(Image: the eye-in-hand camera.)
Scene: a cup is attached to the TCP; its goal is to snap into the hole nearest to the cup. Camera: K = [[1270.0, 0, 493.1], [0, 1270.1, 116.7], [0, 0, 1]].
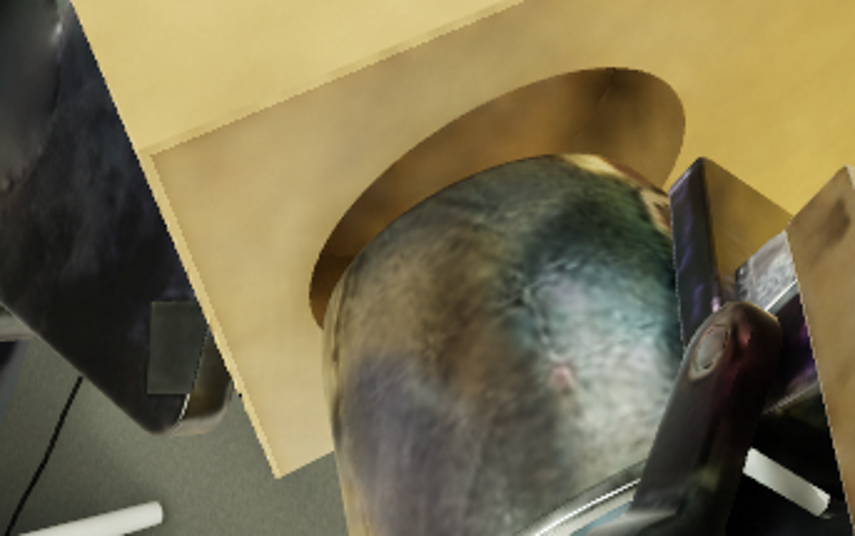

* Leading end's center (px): (491,272)

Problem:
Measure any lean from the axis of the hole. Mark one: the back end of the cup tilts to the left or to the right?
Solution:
left

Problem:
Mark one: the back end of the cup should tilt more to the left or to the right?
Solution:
right
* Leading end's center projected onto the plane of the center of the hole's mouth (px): (474,244)
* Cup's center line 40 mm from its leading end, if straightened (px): (622,489)
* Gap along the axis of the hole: 5.8 mm
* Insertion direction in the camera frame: [-0.47, -0.71, 0.52]

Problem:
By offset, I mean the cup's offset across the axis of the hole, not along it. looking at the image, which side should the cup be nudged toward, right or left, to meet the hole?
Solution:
right

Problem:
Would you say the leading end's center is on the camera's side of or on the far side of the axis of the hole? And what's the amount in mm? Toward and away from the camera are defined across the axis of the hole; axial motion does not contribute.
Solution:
Far side, 1.3 mm
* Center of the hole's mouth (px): (505,220)

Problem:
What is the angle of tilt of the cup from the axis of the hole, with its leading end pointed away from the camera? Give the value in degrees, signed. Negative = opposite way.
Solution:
5
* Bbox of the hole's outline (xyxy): [309, 67, 684, 351]
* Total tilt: 6°
